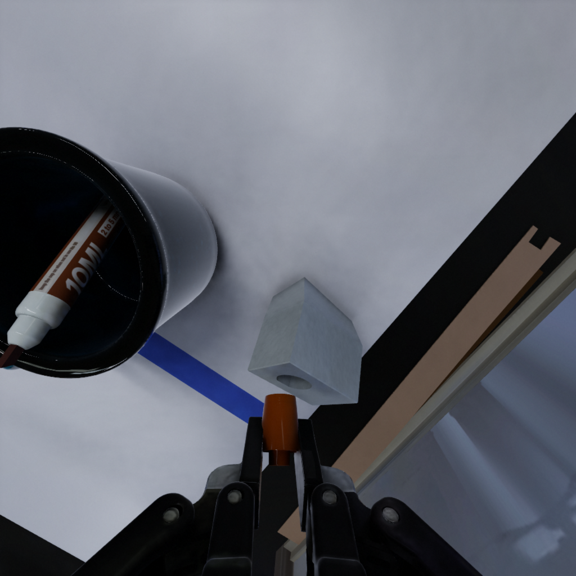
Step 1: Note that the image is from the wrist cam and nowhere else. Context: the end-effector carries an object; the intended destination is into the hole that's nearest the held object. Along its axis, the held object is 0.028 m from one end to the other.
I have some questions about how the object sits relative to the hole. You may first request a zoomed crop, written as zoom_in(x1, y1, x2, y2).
zoom_in(200, 340, 370, 510)
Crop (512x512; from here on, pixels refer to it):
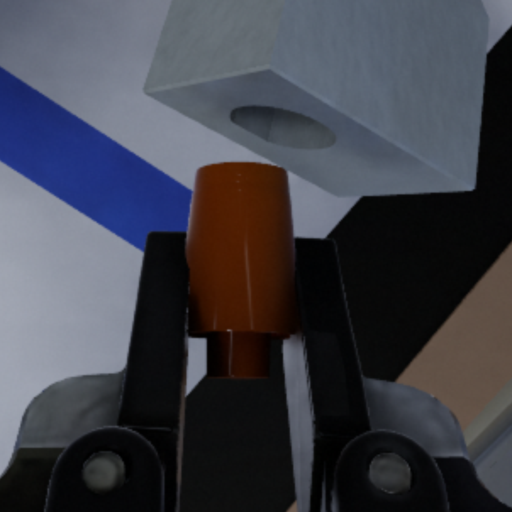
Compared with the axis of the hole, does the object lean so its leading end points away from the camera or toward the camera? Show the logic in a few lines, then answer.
If it were straight, the object would be seen about 75° from end-on
It's seen about 78° from end-on
Its back end leans 78 - 75 = 3° away from the camera, so its leading end points toward the camera
Final answer: Toward
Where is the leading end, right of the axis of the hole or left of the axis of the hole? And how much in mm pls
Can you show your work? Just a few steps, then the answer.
Leading end at [241, 172], hole at [282, 128]
Gap along the axis ≈ 10.0 mm
Pushed straight in, it lands at [255, 112]
Its miss has a component of 29.4 px left
Scale that way ≈ 5.94 px/mm
Offset = 29.4 / 5.94 = 4.9 mm
Final answer: Left, 4.9 mm
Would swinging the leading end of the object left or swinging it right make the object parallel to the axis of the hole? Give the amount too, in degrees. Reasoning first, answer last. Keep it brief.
Leading end at [241, 172]
20 mm back along its center line: [239, 312]
If it were straight, that would be at [209, 307]
The difference has a component of 30.2 px right
At about 6.8 px/mm, that's 30.2 / 6.8 = 4.4 mm
Its back end leans asin(4.4 / 20) = 13° that way, so its leading end points left
Final answer: Right, 13°
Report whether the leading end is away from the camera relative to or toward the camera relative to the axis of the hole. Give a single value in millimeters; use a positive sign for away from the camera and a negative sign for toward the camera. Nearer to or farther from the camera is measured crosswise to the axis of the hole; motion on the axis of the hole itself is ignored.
-4.4
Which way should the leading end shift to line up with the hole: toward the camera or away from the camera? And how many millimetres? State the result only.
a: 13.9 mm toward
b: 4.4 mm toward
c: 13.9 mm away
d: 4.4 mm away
d
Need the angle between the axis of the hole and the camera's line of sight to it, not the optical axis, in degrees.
72°
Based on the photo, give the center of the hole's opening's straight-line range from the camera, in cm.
15.8 cm
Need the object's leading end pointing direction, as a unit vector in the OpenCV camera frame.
[0.01, -0.84, 0.54]
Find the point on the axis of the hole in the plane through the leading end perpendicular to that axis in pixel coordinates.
[269, 187]
